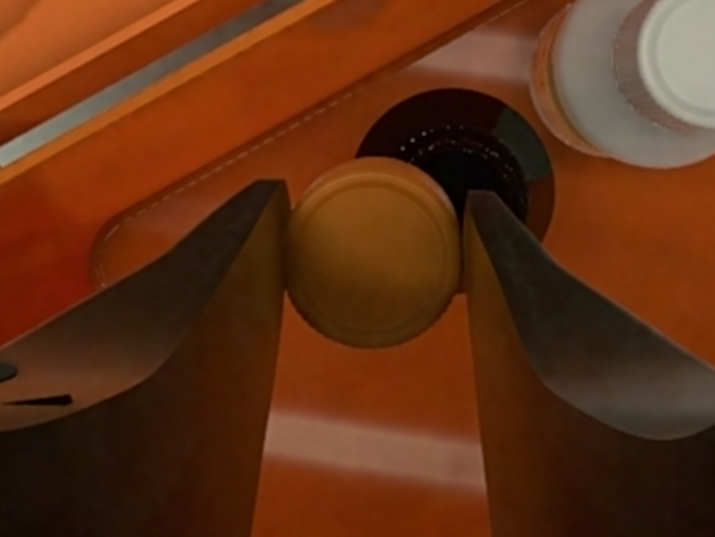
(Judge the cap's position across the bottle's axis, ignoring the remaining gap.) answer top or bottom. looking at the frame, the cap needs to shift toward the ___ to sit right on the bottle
top

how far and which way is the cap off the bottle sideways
14.2 mm left
